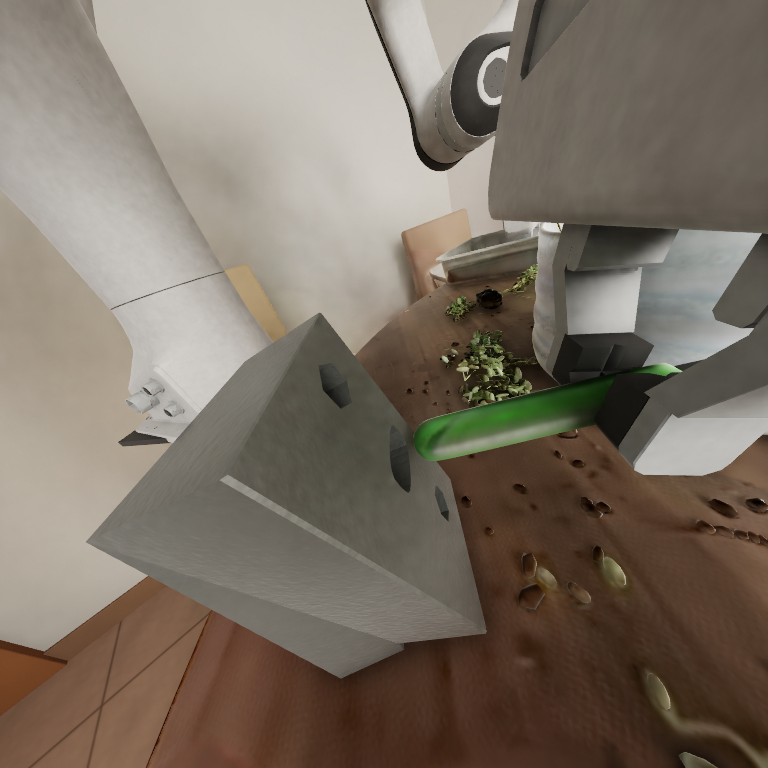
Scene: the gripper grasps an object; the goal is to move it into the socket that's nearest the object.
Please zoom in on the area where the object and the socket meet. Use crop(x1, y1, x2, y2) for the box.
crop(360, 310, 650, 600)
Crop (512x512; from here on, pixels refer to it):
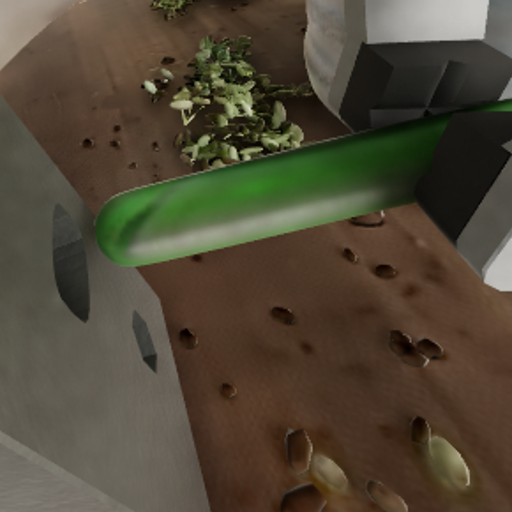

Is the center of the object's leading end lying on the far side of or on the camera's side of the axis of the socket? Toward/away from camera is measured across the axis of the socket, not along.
far side

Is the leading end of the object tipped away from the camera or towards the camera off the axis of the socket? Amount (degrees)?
towards, 3 degrees

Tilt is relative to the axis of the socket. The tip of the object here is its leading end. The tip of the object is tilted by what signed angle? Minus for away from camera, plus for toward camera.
+3°

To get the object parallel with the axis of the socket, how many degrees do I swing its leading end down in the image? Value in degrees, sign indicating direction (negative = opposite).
+8

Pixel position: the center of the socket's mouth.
(71, 258)

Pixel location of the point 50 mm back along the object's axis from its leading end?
(393, 167)

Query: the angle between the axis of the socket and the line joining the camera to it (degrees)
69 degrees

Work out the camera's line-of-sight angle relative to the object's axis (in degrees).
77 degrees

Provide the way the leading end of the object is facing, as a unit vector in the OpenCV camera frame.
[-0.91, 0.29, 0.29]

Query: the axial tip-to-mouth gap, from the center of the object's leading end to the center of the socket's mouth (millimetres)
3.2 mm

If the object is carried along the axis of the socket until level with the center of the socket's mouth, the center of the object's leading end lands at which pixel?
(82, 240)
